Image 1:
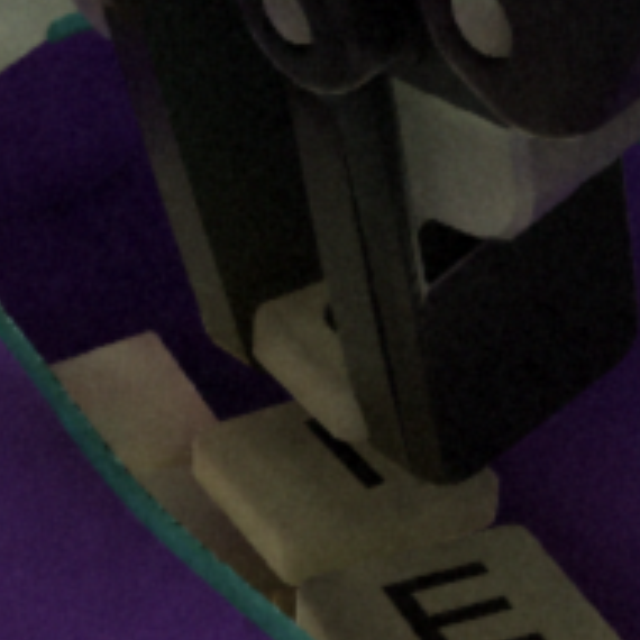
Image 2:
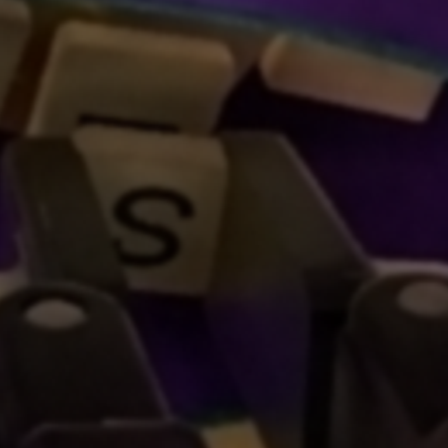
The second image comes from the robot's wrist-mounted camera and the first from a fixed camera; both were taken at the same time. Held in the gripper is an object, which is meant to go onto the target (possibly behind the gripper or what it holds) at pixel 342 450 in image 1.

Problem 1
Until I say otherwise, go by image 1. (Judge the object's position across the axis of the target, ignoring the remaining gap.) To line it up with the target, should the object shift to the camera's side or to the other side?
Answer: the camera's side
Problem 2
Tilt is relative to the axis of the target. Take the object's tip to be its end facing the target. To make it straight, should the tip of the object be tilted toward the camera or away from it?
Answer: The tip should be tilted 2° away from the camera.
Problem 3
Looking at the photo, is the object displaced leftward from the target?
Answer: No
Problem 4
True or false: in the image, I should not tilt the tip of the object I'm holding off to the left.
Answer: True
